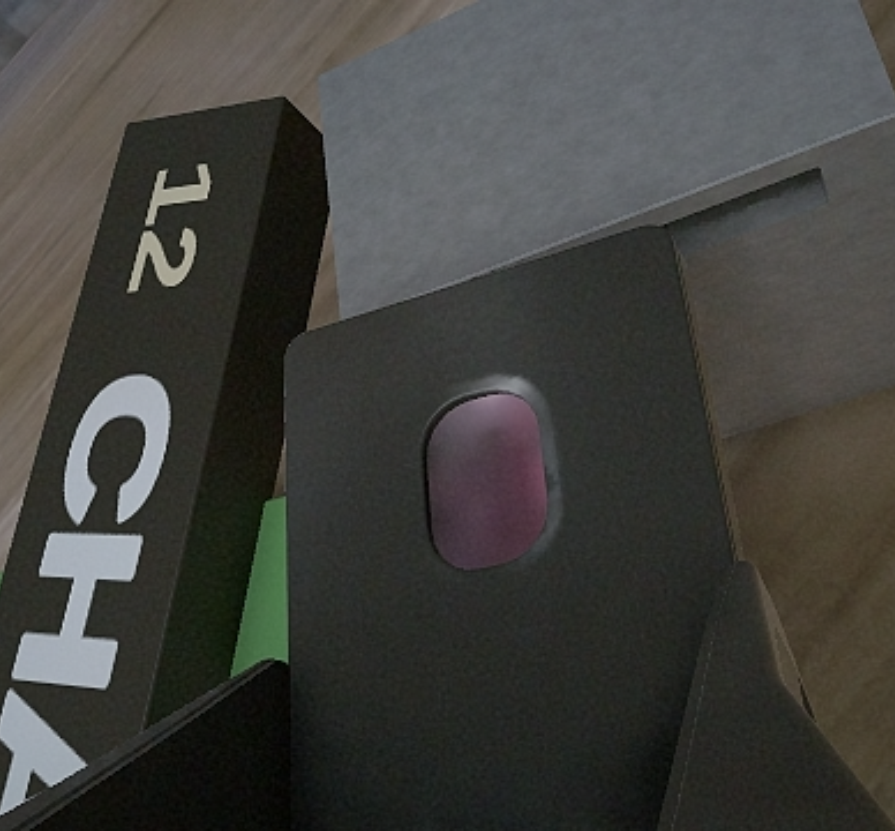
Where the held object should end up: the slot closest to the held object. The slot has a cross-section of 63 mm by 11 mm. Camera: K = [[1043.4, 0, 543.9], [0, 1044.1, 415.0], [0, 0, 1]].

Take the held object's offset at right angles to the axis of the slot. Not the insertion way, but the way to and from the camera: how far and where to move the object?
16.8 mm farther from the camera
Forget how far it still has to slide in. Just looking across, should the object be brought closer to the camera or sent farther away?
farther away
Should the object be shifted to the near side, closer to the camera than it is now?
No
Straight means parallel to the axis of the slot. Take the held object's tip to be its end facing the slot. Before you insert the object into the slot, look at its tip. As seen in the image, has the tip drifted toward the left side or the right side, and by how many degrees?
The right side, 3 degrees
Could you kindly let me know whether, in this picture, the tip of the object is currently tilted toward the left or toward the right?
The tip is tilted toward the right.
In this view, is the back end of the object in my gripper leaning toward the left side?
Yes
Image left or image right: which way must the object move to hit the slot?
Image right
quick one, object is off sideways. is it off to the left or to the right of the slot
to the left
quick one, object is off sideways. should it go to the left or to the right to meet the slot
to the right
